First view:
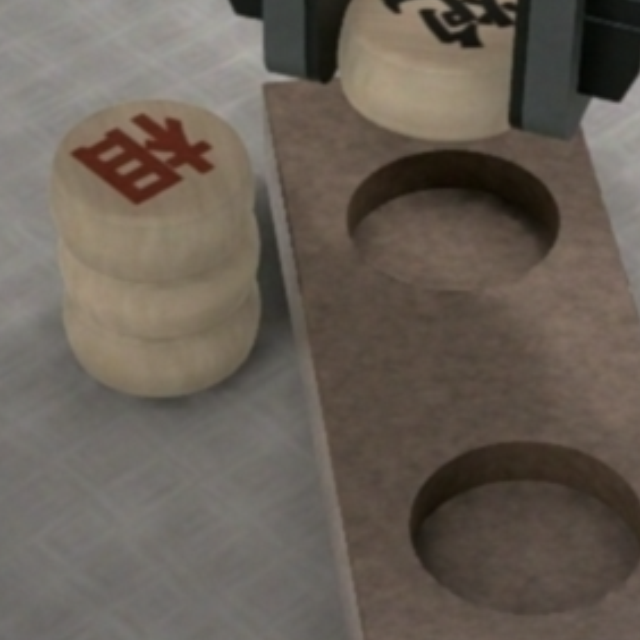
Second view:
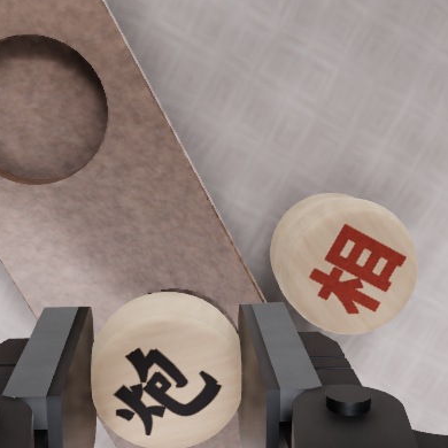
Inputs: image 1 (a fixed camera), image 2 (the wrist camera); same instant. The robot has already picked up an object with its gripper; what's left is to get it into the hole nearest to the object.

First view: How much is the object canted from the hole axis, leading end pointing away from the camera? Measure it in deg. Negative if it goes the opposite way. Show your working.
Leading end at (440, 92)
10 mm back along its center line: (446, 18)
If it were straight, that would be at (441, 24)
The difference has a component of 6.9 px away from the camera
At about 5.32 px/mm, that's 6.9 / 5.32 = 1.3 mm
Its back end leans asin(1.3 / 10) = 7° that way, so its leading end points toward the camera
Answer: -7
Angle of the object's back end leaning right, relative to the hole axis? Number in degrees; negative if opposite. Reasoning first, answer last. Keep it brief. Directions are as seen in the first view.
Leading end at (440, 92)
10 mm back along its center line: (446, 18)
If it were straight, that would be at (441, 24)
The difference has a component of 4.8 px right
At about 8.74 px/mm, that's 4.8 / 8.74 = 0.5 mm
Its back end leans asin(0.5 / 10) = 3° that way, so its leading end points left
Answer: 3
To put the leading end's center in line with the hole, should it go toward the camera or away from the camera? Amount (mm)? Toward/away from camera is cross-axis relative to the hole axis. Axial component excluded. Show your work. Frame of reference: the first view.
The first view: leading end at (440, 92), hole at (453, 218)
The second view: leading end at (167, 354), hole at (173, 354)
Let g be the gap along the axis, d the offset away from the first view's camera, and s the offset to the right in the first view
s ≈ -1.8 mm
In the first view it looks 14.6 mm out along the axis: 0.75 g + 0.66 d = 14.6
In the second view it looks 0.0 mm out along the axis: 0.34 g + 0.91 d + 0.25 s = 0.0
Solving: g = 28.4 mm, d = -10.1 mm
Answer: Away, 10.1 mm
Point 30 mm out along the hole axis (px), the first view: (457, 27)
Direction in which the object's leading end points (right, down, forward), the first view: [-0.07, 0.82, 0.56]
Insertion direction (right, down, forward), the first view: [-0.02, 0.74, 0.67]
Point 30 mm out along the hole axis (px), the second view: (177, 417)
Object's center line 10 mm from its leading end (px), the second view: (167, 385)
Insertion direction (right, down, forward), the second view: [-0.11, -0.24, 0.96]
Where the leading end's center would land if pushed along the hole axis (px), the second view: (165, 304)
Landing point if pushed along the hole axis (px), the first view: (437, 272)
